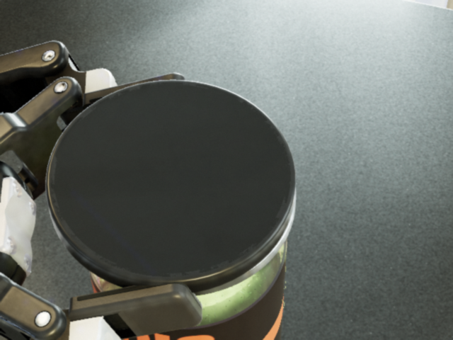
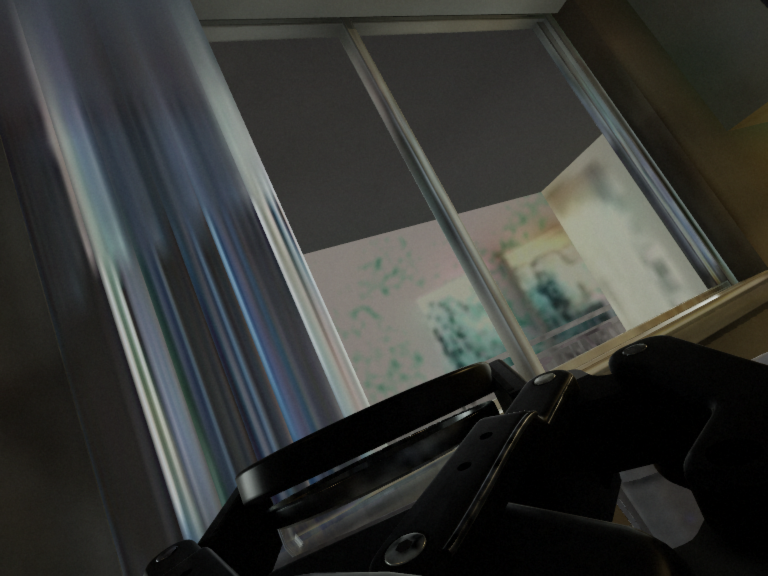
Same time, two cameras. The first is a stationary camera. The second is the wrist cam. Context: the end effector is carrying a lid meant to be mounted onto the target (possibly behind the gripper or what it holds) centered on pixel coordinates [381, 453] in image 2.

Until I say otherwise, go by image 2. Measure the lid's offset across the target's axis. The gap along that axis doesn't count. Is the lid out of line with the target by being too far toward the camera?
Yes

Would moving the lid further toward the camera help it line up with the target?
No
